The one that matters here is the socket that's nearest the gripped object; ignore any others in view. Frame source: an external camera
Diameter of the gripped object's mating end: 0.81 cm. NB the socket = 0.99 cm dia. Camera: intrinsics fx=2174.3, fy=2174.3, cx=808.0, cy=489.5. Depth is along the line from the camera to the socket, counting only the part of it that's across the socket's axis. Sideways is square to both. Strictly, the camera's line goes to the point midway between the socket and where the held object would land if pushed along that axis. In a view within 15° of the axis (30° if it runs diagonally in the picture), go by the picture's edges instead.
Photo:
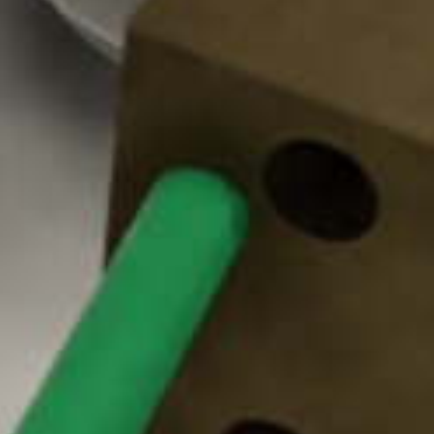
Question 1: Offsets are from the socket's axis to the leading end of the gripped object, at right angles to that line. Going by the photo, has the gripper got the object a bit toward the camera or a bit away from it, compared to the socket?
A bit away from the camera, 5.9 mm.
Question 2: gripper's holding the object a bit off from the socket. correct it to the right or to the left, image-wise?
to the right
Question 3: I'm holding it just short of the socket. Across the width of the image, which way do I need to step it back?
To the right.
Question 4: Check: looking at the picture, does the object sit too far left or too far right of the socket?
Too far left
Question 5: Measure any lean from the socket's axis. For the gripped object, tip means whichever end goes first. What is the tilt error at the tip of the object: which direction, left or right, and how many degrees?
Left, 5°
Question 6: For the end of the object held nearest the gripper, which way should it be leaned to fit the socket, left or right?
left
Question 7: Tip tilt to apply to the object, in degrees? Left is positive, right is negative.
-5°
